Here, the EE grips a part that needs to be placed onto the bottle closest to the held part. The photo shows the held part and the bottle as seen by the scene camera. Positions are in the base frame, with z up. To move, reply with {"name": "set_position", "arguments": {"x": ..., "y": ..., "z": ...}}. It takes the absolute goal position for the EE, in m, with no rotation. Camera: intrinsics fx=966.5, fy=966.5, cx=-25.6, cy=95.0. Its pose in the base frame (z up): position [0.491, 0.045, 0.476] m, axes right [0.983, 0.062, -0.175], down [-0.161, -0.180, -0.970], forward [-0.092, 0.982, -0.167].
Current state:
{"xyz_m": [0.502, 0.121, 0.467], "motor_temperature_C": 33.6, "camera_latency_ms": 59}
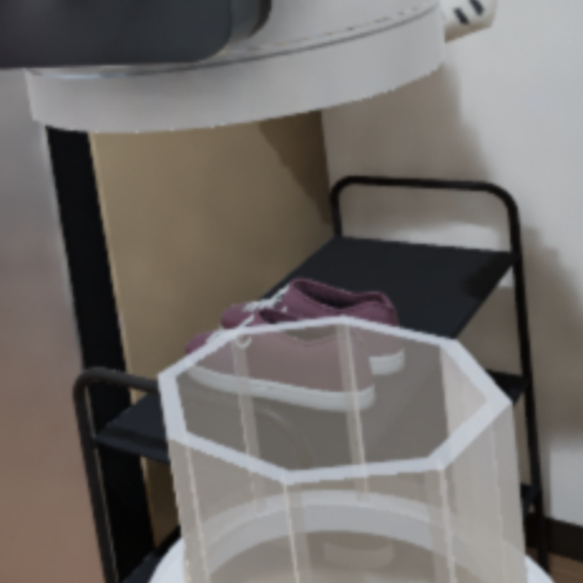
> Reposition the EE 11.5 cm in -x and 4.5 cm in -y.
{"name": "set_position", "arguments": {"x": 0.387, "y": 0.076, "z": 0.467}}

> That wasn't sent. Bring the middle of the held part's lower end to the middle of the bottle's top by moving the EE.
{"name": "set_position", "arguments": {"x": 0.505, "y": 0.116, "z": 0.443}}

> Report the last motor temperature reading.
33.6 C
